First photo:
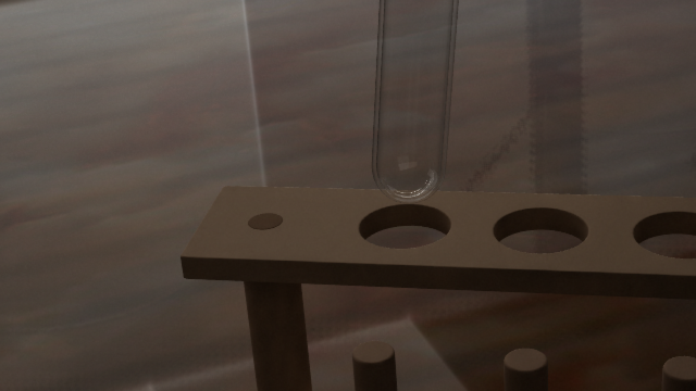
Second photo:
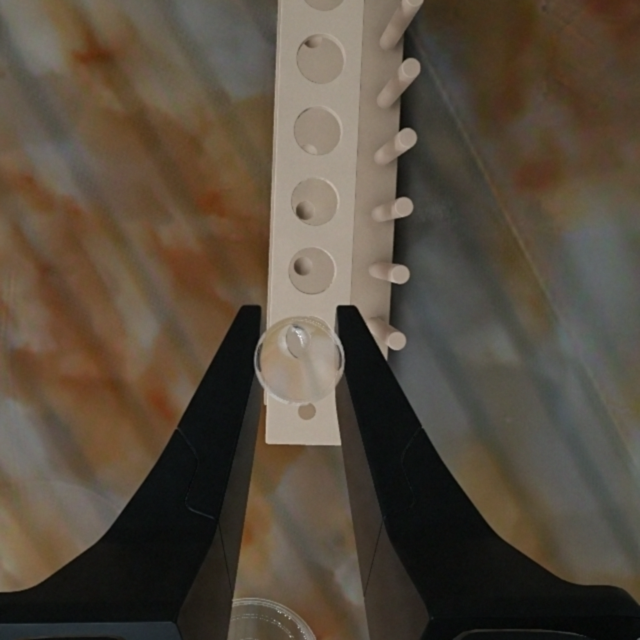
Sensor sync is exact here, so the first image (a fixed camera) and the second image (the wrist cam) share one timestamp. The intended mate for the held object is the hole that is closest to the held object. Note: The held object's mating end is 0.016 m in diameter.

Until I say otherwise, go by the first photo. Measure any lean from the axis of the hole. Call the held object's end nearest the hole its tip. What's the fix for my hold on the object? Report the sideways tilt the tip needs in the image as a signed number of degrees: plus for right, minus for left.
6°

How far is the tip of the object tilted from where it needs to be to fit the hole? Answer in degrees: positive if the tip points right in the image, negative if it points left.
-6°

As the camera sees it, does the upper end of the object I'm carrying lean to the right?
Yes

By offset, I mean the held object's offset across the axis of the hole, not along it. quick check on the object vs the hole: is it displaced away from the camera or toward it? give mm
away from the camera, 6.5 mm

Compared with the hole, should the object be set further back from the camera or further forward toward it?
Further forward

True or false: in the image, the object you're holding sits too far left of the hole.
False
